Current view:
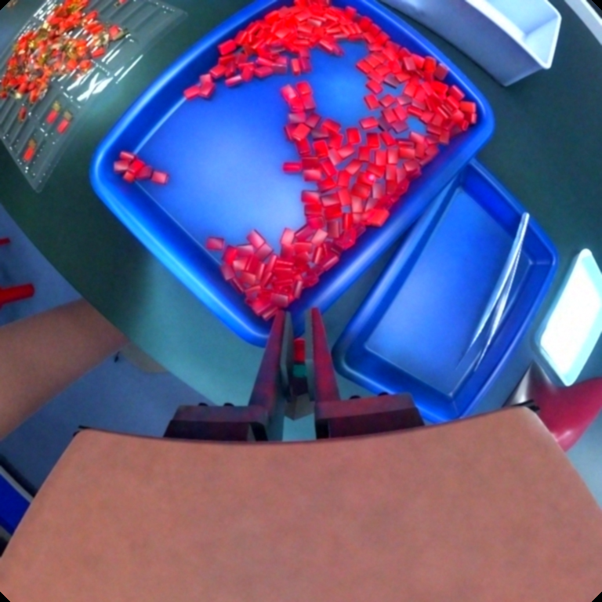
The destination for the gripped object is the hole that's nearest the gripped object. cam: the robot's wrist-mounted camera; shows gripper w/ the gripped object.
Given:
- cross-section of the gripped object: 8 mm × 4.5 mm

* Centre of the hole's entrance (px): (297, 370)
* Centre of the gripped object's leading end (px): (300, 359)
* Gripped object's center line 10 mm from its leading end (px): (301, 342)
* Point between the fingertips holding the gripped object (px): (300, 328)
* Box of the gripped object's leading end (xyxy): [292, 356, 307, 361]
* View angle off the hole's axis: 48°
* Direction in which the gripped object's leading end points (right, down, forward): [-0.10, 0.94, 0.32]
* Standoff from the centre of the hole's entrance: 8.5 mm
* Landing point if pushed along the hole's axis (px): (298, 370)
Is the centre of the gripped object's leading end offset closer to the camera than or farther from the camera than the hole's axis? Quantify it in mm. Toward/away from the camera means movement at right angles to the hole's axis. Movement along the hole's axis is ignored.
0.3 mm farther
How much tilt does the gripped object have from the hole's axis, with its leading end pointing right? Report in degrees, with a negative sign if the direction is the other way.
1
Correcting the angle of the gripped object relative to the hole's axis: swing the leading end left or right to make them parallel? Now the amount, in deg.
1° left
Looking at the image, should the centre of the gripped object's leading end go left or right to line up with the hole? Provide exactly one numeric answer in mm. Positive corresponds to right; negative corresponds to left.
-0.4
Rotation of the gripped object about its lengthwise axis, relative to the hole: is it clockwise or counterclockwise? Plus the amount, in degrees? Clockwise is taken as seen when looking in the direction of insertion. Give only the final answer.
2° clockwise
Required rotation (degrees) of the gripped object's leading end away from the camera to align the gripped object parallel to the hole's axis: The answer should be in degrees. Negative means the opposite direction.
9
